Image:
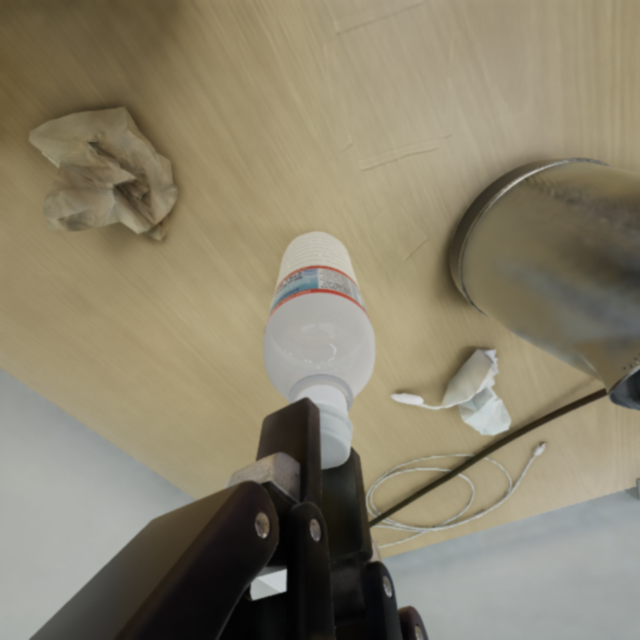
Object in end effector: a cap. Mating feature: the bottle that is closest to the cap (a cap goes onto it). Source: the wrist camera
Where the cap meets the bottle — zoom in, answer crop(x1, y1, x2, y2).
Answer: crop(240, 360, 360, 480)
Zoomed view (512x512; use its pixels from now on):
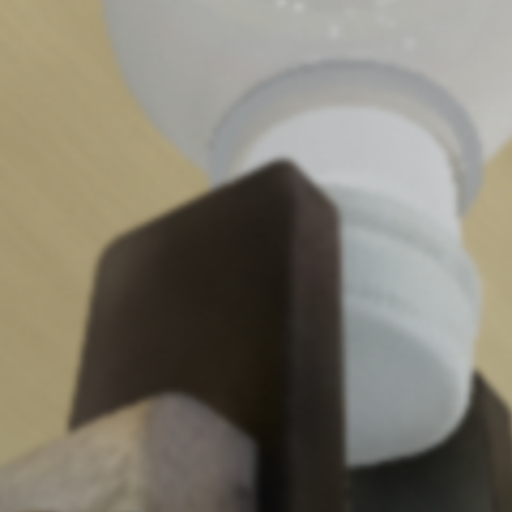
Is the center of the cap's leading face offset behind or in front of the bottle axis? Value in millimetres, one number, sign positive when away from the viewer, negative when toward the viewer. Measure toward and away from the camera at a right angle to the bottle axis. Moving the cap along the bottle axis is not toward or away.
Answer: 0
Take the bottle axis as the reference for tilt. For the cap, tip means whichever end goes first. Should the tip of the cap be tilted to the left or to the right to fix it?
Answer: The tip should be tilted to the left.
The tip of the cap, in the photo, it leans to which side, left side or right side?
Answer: right
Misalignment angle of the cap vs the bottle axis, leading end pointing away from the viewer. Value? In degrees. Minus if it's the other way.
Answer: -4
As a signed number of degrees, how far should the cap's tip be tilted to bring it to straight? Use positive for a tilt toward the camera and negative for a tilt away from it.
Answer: -4°
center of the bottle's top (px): (348, 253)
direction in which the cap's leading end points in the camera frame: [0.13, -0.57, 0.81]
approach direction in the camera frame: [-0.02, -0.51, 0.86]
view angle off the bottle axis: 49°
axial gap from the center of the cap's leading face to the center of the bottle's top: 3 mm
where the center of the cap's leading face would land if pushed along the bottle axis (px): (333, 253)
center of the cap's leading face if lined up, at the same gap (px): (349, 280)
